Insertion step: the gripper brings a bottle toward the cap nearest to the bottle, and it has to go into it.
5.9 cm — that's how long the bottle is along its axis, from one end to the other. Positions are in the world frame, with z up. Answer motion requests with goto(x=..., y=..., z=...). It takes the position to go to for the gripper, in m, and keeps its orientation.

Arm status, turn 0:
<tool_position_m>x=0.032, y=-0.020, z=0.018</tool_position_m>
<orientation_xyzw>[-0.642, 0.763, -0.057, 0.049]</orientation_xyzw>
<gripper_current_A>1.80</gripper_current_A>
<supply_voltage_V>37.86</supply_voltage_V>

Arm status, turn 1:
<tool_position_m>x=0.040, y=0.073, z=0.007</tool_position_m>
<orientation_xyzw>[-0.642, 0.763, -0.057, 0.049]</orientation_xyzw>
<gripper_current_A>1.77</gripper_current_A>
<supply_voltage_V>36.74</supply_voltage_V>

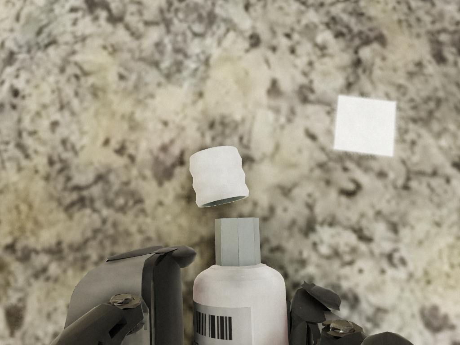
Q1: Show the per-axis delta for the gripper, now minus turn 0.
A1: x=0.008, y=0.093, z=-0.011
